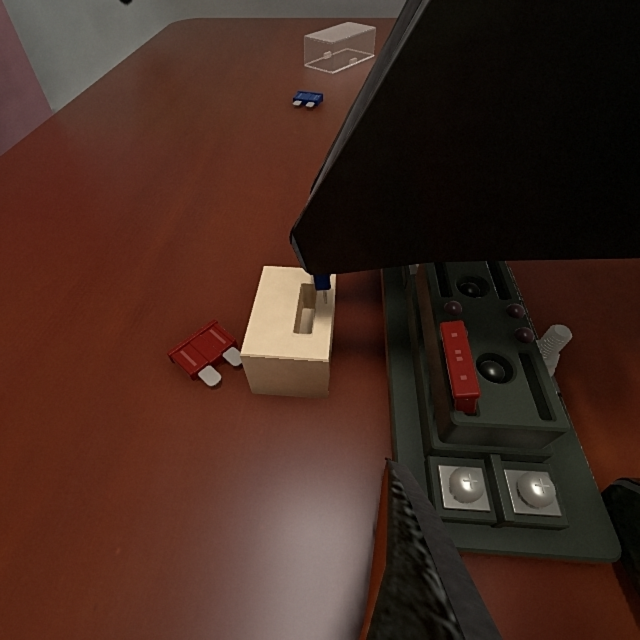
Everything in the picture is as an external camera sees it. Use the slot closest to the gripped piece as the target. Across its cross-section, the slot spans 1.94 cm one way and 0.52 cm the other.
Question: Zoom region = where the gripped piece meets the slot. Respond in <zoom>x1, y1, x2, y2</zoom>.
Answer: <zoom>240, 230, 380, 370</zoom>
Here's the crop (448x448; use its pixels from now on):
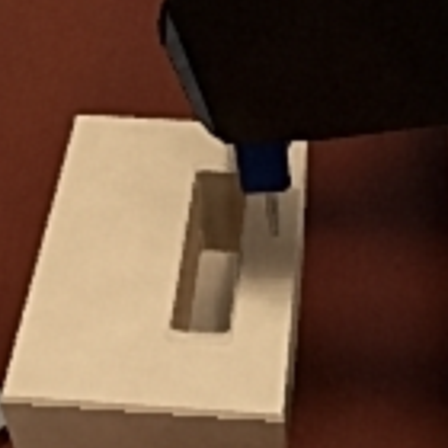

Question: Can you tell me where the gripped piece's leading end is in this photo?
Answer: [275, 191]

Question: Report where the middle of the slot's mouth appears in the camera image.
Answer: [211, 247]

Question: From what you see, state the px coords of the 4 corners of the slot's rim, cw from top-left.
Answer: [195, 170], [249, 173], [229, 334], [169, 330]

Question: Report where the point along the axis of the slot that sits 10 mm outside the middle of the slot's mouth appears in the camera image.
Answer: [207, 169]

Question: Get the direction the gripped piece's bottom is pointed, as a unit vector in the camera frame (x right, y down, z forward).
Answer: [0.12, 0.71, 0.69]

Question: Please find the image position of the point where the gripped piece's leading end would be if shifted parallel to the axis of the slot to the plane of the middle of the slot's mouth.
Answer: [274, 208]

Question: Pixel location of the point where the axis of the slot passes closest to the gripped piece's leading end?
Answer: [210, 230]

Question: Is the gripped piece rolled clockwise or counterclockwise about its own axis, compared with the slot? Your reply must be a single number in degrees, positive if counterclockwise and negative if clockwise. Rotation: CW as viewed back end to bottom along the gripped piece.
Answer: 5

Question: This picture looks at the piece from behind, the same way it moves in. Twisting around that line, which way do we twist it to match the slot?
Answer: Clockwise.

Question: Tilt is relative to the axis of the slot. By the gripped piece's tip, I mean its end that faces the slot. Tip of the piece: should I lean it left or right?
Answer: Left.

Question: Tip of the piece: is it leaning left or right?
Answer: Right.

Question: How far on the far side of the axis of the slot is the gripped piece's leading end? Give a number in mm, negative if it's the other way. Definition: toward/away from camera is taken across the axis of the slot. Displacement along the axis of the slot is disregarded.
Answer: 4.6

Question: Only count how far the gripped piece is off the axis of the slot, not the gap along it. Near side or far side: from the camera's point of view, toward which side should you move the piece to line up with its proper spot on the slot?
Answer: Near side

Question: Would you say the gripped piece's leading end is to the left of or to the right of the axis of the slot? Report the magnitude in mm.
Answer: right, 5.9 mm

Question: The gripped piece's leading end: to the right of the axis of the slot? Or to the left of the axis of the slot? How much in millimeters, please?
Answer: right, 5.9 mm

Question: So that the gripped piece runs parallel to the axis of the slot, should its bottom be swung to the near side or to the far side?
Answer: far side

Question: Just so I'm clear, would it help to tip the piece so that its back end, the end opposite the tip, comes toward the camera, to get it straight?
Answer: Yes
